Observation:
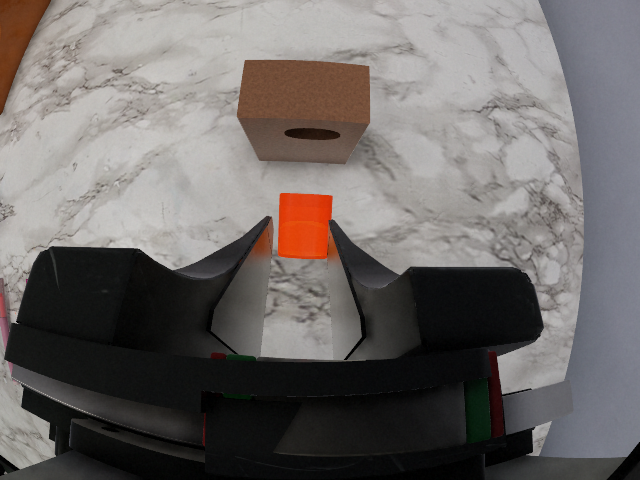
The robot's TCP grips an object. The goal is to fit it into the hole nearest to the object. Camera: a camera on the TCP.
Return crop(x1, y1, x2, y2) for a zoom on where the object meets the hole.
crop(210, 80, 440, 310)
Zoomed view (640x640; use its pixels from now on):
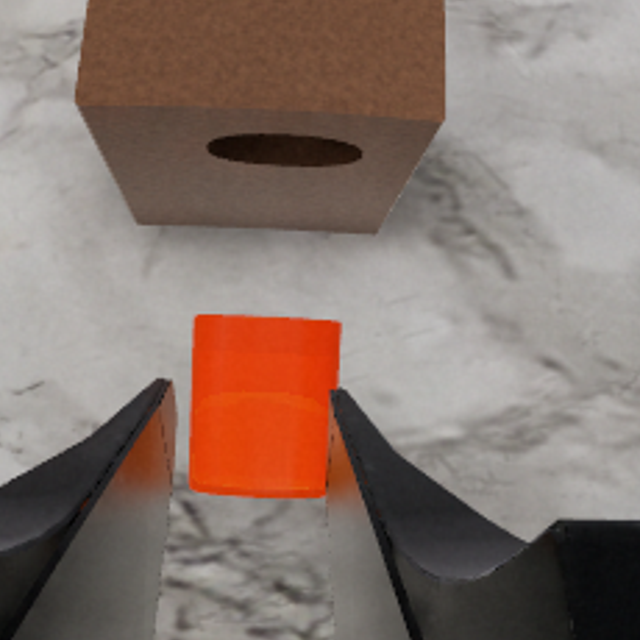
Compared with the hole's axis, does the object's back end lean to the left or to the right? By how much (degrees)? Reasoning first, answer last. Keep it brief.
Leading end at (267, 318)
30 mm back along its center line: (260, 486)
If it were straight, that would be at (260, 488)
The difference has a component of 0.9 px to the left
At about 5.66 px/mm, that's 0.9 / 5.66 = 0.2 mm
Its back end leans asin(0.2 / 30) = 0° that way
Answer: 0°
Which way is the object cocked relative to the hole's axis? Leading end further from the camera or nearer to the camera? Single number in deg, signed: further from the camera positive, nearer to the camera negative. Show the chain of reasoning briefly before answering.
If it were straight, the object would be seen about 81° from end-on
It's seen about 88° from end-on
Its back end leans 88 - 81 = 7° further from the camera, so its leading end points nearer to the camera
Answer: -7
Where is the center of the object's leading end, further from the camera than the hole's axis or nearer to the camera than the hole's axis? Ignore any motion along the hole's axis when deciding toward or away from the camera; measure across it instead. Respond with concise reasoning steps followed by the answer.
Leading end at (267, 318), hole at (284, 151)
Gap along the axis ≈ 29.8 mm
Pushed straight in, it lands at (275, 158)
Its miss has a component of 8.3 px further from the camera
Scale that way ≈ 1.87 px/mm
Offset = 8.3 / 1.87 = 4.4 mm
Answer: Further
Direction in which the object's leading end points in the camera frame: [0.05, -0.99, -0.11]
